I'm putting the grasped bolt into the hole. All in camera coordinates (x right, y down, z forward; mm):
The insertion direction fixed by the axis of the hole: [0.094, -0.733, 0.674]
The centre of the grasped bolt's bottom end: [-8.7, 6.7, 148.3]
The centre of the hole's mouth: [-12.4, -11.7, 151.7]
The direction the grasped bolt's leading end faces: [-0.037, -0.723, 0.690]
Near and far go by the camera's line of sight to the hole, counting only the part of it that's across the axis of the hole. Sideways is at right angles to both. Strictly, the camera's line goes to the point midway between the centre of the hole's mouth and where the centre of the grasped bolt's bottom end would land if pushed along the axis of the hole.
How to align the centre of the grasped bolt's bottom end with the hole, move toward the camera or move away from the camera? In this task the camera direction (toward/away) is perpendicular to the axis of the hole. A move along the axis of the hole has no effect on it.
Toward

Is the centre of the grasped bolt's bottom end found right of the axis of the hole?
Yes

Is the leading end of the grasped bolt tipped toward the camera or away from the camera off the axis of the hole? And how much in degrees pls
Away, 2°

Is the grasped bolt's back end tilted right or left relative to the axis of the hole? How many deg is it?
Right, 7°
